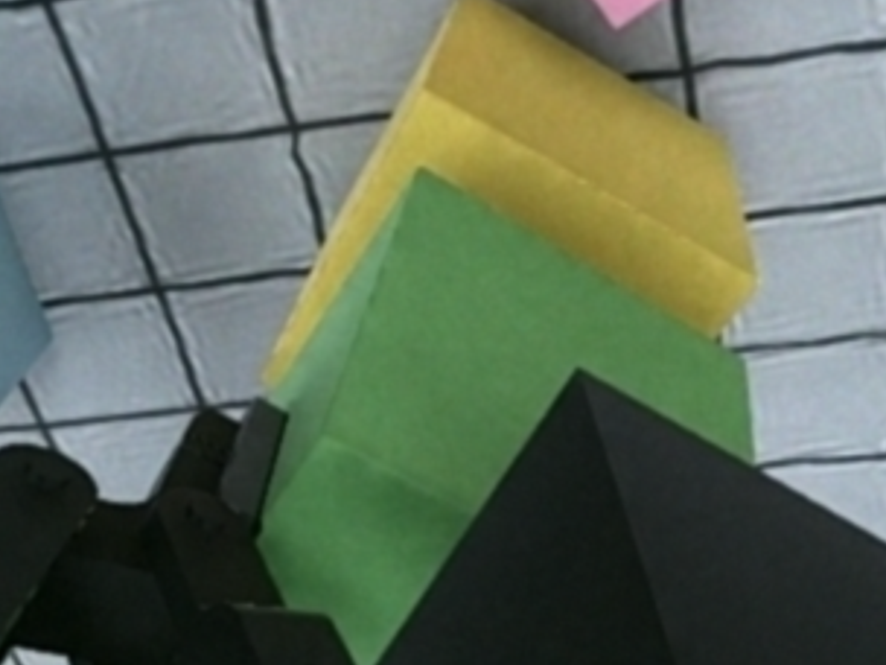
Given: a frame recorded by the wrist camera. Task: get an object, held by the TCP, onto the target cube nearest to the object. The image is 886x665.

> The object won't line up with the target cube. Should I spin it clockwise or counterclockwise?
Spin it 2° counterclockwise.

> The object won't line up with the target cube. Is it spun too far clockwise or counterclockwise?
It's spun 2° too far clockwise.

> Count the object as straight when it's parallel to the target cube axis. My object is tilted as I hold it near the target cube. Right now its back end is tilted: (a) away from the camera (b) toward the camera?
a

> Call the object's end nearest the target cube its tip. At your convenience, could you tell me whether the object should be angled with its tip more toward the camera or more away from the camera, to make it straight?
Away

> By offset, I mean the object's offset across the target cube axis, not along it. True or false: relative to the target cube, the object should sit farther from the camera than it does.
False
